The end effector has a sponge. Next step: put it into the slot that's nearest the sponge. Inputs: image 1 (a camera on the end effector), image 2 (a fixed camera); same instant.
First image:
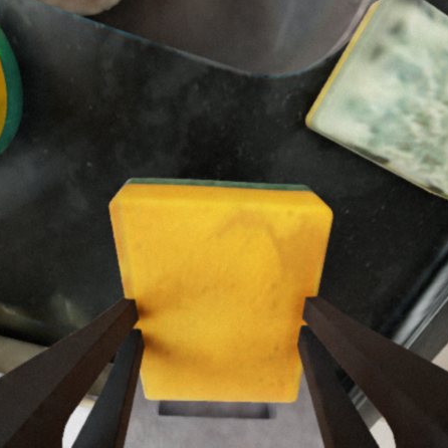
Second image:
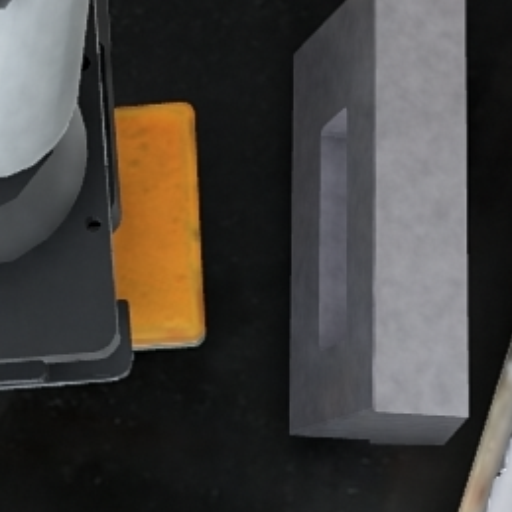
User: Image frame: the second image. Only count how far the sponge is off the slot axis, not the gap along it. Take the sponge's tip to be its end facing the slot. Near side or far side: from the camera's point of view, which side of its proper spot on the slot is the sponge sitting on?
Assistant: Near side
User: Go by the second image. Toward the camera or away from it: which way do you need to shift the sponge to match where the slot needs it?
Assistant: Away
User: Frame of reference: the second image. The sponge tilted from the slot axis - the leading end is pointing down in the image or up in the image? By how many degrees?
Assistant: 8 degrees up
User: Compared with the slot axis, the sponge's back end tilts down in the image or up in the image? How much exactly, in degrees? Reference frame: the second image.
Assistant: 8 degrees down
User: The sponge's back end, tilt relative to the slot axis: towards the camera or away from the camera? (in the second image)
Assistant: away
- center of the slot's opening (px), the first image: [216, 393]
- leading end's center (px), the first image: [219, 379]
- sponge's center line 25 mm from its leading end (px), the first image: [220, 346]
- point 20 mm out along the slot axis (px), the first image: [219, 384]
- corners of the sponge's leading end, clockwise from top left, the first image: [154, 358], [283, 360], [295, 404], [145, 401]
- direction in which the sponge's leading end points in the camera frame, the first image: [0.01, 0.90, 0.43]
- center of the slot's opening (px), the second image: [333, 230]
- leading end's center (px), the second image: [200, 224]
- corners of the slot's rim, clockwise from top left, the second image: [320, 127], [347, 105], [346, 340], [318, 352]
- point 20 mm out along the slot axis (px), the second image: [272, 225]
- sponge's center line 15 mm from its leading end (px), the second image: [151, 227]
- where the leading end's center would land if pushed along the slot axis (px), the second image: [337, 235]
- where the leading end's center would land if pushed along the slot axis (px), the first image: [212, 401]
